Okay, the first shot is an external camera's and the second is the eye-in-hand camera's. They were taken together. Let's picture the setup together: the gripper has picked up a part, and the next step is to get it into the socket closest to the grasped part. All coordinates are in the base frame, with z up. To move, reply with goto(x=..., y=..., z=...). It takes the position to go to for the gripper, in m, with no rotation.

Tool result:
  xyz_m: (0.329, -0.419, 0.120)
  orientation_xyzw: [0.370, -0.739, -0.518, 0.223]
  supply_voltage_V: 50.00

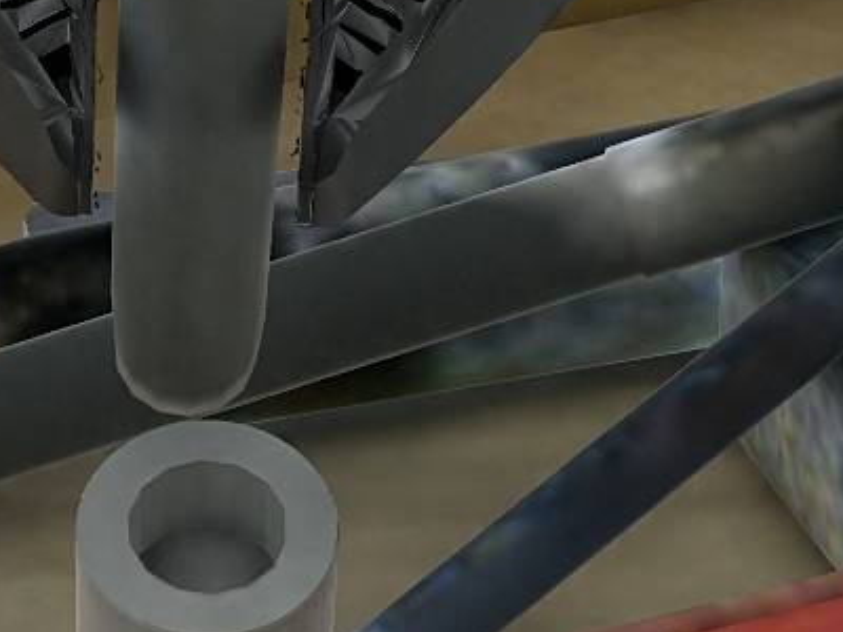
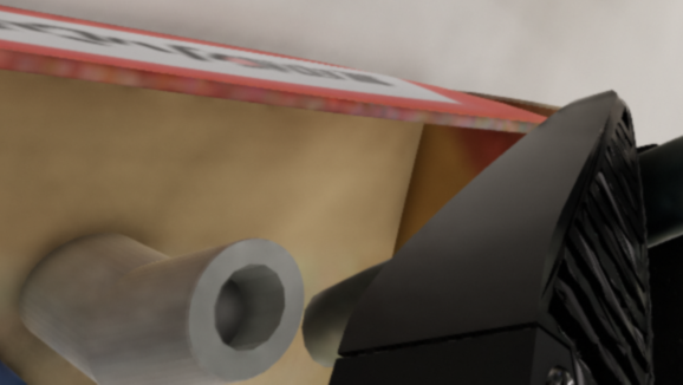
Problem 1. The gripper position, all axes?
(0.329, -0.419, 0.120)
